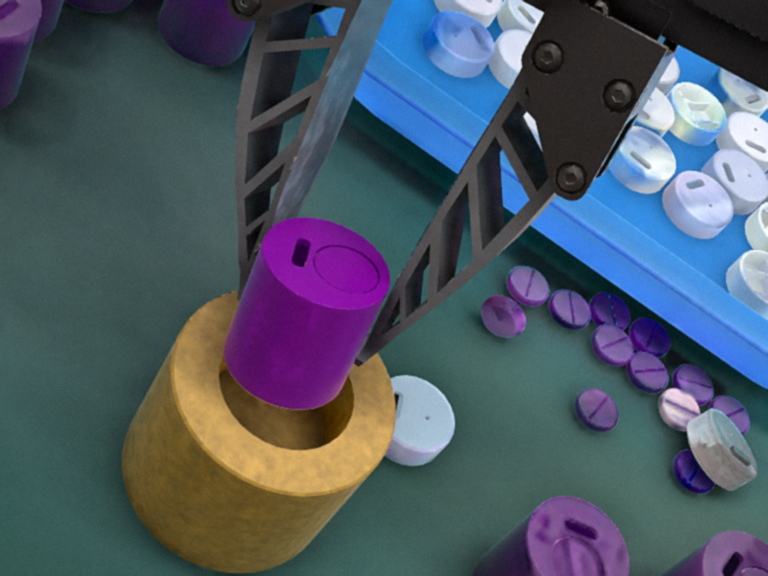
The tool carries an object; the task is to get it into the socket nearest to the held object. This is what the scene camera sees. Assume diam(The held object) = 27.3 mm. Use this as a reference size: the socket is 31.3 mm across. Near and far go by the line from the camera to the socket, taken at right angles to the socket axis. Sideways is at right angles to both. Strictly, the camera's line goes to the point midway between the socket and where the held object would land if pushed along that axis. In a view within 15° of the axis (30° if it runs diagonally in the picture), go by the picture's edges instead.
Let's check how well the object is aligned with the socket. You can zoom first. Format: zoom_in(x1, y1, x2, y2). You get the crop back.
zoom_in(80, 240, 380, 540)
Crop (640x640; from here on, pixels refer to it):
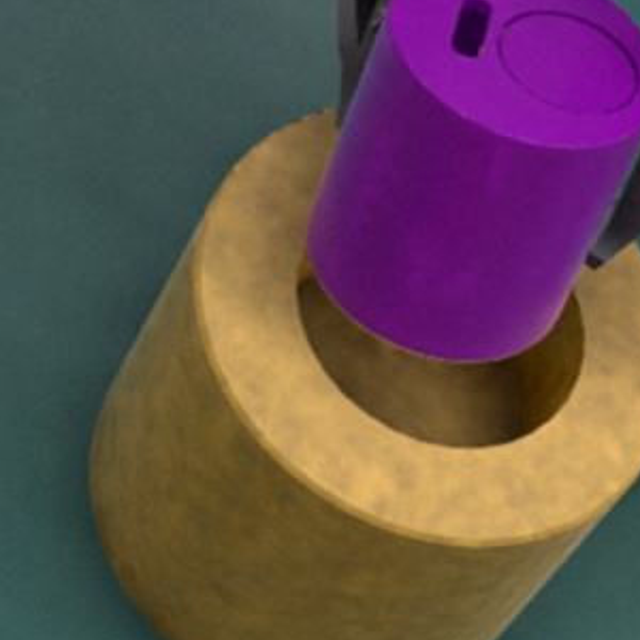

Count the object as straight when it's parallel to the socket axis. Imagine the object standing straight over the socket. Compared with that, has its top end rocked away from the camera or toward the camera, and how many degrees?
Away from the camera, 10 degrees.

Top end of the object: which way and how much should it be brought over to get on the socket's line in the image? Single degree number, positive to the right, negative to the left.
8°

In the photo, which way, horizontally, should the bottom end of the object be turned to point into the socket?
Left

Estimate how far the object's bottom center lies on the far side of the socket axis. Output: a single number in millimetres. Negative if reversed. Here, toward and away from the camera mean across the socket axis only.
+1

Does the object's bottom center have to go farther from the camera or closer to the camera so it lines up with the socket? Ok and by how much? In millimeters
1 mm closer
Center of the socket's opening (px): [443, 311]
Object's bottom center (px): [435, 262]
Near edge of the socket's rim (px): [371, 417]
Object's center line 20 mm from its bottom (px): [495, 121]
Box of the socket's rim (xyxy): [296, 182, 584, 447]
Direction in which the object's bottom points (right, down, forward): [-0.34, 0.72, 0.61]
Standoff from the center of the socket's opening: 5 mm
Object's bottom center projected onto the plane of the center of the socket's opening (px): [417, 288]
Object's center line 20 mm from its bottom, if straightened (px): [505, 157]
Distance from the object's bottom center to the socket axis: 4 mm
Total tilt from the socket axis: 13°
